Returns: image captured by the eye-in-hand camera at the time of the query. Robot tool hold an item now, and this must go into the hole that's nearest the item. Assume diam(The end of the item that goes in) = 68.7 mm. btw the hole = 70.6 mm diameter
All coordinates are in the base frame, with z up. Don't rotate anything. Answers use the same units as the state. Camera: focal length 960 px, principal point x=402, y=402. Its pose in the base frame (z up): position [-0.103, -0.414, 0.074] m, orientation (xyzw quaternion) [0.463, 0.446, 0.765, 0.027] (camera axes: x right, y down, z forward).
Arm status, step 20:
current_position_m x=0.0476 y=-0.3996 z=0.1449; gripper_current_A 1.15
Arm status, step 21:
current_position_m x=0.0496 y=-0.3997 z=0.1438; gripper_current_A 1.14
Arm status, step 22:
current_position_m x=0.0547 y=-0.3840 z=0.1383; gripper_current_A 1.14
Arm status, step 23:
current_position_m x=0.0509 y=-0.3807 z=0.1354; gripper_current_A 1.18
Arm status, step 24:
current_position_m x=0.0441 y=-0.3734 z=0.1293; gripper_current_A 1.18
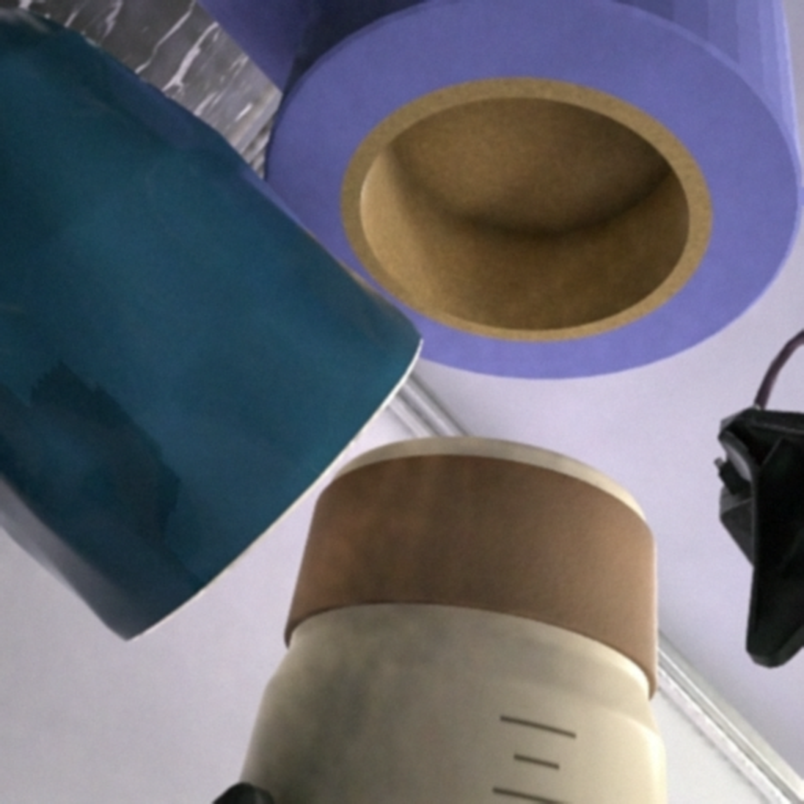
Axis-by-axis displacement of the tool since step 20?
x=-0.0035 y=0.0262 z=-0.0156

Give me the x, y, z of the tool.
x=0.0441 y=-0.3734 z=0.1293

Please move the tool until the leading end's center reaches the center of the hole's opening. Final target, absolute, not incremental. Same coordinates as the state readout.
x=0.0266 y=-0.3243 z=0.0952

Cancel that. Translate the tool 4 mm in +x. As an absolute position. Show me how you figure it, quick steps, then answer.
Now at x=0.0441 y=-0.3734 z=0.1293
Move by x=0.0040 y=0.0000 z=0.0000
x: 0.0441 + 0.0040 = 0.0481
y: -0.3734 + 0.0000 = -0.3734
z: 0.1293 + 0.0000 = 0.1293
So: x=0.0481 y=-0.3734 z=0.1293
